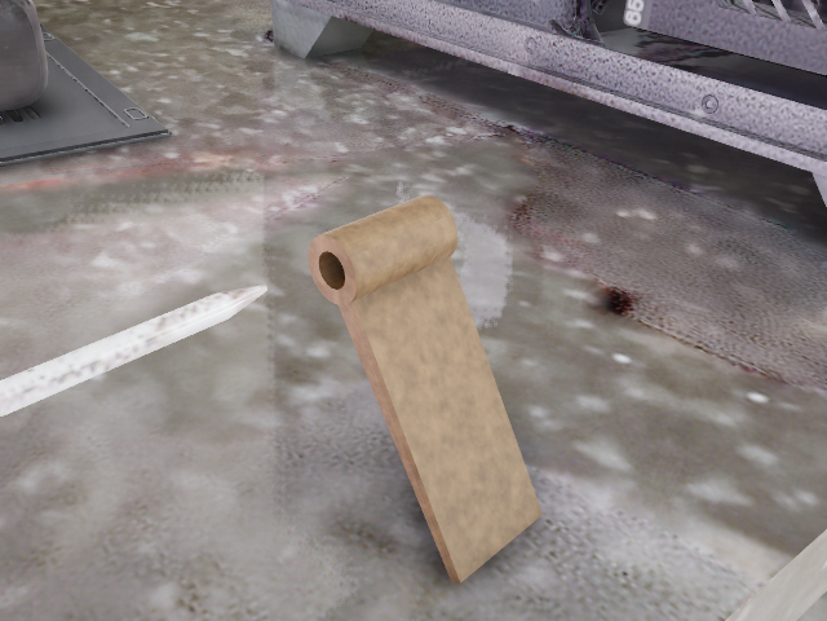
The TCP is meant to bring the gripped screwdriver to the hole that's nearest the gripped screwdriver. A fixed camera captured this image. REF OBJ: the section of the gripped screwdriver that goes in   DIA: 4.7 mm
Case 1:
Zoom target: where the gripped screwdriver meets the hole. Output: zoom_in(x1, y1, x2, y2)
zoom_in(70, 160, 390, 480)
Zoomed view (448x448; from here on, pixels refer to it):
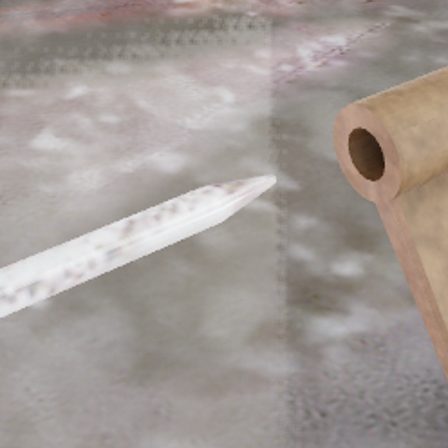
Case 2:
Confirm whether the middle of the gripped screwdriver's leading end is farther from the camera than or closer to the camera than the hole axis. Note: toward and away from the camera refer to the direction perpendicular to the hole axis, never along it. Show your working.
Leading end at [273, 178], hole at [366, 154]
Gap along the axis ≈ 12.3 mm
Pushed straight in, it lands at [349, 147]
Its miss has a component of 12.7 px farther from the camera
Scale that way ≈ 4.32 px/mm
Offset = 12.7 / 4.32 = 2.9 mm
Answer: farther
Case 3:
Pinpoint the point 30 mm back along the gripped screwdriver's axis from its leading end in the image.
[47, 272]
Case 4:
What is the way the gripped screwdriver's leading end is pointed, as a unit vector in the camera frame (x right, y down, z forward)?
[0.71, -0.35, 0.61]
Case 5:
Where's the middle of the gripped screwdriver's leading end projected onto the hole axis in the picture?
[290, 186]
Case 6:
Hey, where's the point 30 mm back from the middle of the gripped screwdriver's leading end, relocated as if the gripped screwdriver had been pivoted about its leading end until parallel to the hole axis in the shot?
[49, 271]
